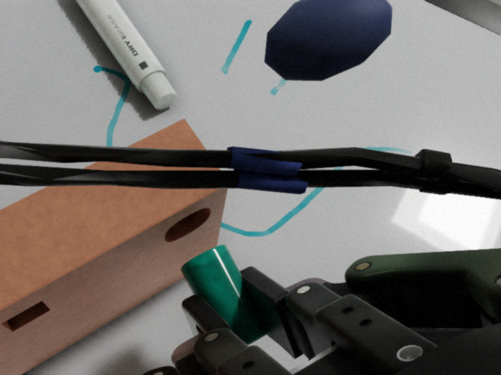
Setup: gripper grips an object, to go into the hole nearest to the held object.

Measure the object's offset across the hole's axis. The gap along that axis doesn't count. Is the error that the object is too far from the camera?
Yes

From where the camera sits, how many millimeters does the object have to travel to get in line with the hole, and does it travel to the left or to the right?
1.7 mm, to the right

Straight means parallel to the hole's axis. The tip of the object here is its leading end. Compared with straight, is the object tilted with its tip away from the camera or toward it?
It's tilted with its tip toward the camera.

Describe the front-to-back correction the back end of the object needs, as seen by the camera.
Leaning toward the camera

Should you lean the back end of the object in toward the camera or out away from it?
toward

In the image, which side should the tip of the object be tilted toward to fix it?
Left

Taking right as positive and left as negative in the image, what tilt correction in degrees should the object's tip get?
-5°
